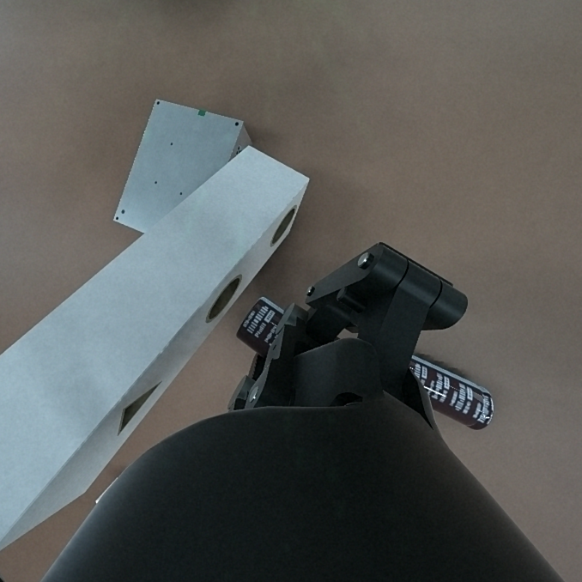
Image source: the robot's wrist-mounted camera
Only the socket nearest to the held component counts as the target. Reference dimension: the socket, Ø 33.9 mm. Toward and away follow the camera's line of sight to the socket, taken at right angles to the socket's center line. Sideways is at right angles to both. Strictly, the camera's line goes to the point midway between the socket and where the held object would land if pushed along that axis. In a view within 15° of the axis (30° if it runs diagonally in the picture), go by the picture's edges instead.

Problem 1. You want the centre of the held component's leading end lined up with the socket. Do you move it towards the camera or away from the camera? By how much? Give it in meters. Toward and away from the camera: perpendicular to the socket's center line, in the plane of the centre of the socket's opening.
Hard to tell from this view: somewhere between 0.013 m towards and 0.001 m away. I'd look again from closer, or from another side.
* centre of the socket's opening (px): (224, 298)
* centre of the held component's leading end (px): (249, 315)
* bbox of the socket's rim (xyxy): [208, 277, 239, 319]
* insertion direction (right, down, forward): [-0.81, -0.54, 0.22]
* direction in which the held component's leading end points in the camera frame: [-0.82, -0.53, 0.23]
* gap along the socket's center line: 0.020 m
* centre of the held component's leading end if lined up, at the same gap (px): (248, 315)
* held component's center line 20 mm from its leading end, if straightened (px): (273, 333)
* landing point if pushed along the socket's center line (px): (225, 298)
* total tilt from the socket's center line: 1°
